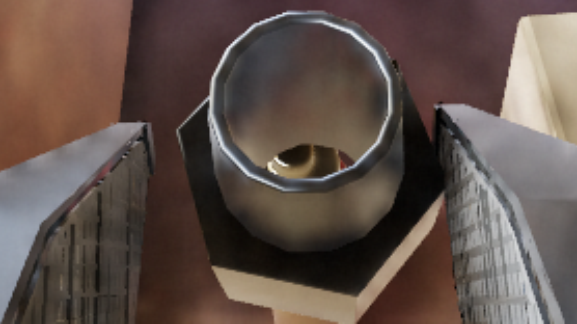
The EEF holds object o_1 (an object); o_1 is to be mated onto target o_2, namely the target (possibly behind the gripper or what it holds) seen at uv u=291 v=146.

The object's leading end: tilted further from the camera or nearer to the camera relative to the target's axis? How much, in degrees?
Further, 13°

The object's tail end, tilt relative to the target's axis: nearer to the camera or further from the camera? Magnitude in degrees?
Nearer, 13°

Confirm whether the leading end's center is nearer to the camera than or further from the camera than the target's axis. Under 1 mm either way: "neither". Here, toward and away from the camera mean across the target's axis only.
Nearer

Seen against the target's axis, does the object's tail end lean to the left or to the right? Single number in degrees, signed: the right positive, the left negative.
0
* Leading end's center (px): [312, 204]
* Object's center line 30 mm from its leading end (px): [304, 95]
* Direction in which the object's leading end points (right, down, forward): [0.03, 0.52, 0.85]
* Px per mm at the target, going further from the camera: 7.7
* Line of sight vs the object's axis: 15°
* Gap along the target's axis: 2.9 mm
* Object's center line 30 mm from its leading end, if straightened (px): [297, 22]
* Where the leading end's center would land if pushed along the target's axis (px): [313, 217]
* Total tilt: 13°
